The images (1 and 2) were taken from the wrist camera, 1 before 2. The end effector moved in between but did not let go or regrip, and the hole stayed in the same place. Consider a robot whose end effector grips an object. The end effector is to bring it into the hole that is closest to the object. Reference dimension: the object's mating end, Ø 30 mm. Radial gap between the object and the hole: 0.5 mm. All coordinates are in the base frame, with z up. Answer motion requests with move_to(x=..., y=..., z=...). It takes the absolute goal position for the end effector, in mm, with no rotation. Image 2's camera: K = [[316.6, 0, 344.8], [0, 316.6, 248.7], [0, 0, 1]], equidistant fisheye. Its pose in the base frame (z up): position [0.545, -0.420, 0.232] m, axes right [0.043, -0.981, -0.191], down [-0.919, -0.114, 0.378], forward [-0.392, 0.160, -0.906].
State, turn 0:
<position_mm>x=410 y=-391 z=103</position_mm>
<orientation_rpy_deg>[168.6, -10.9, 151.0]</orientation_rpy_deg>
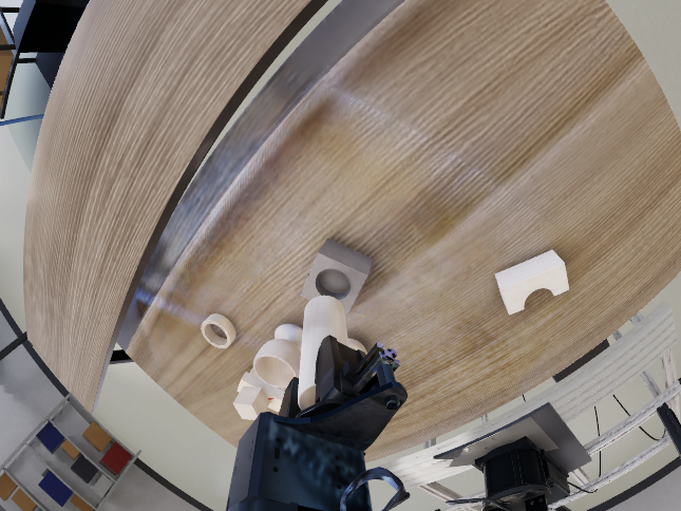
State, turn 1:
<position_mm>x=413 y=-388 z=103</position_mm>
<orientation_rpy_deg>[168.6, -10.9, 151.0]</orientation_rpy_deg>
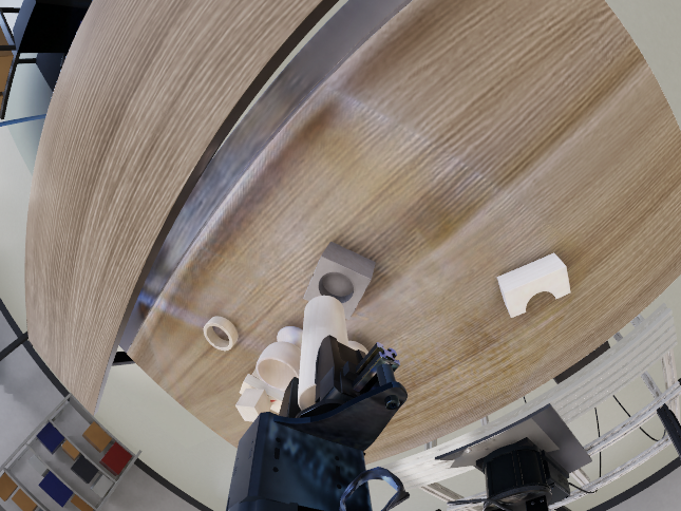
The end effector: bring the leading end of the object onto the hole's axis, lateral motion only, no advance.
move_to(x=413, y=-388, z=103)
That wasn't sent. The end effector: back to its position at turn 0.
move_to(x=410, y=-391, z=103)
